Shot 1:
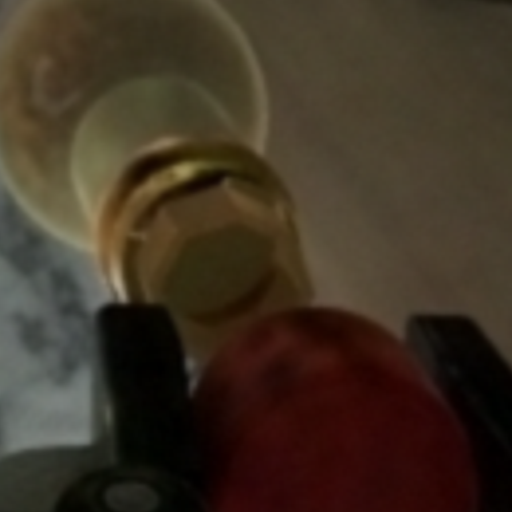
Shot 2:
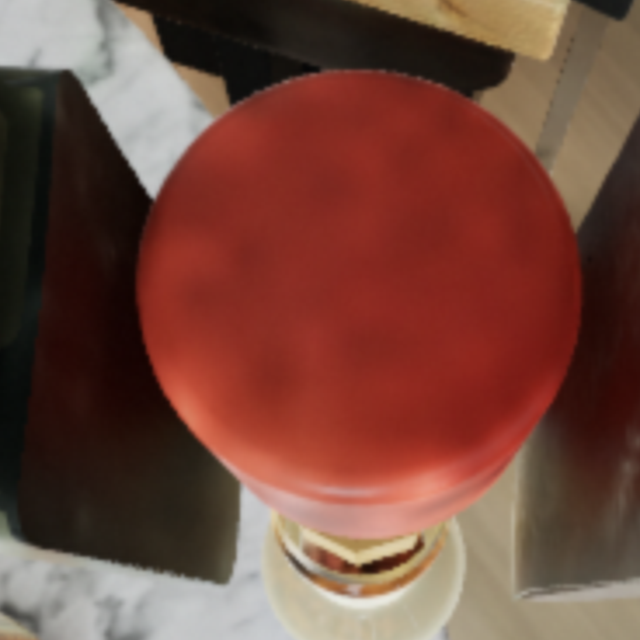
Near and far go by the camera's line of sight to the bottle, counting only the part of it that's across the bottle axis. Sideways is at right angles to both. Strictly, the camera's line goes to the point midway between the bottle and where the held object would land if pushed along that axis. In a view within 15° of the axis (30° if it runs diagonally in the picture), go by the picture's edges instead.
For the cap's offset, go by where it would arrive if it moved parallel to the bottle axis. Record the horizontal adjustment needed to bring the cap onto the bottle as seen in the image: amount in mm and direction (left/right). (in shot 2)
1 mm left
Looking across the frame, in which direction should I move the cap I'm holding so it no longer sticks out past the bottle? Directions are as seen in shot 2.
To the left.
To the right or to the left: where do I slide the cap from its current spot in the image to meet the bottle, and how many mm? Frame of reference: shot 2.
To the left, 1 mm
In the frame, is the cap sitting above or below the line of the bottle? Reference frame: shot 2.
Below
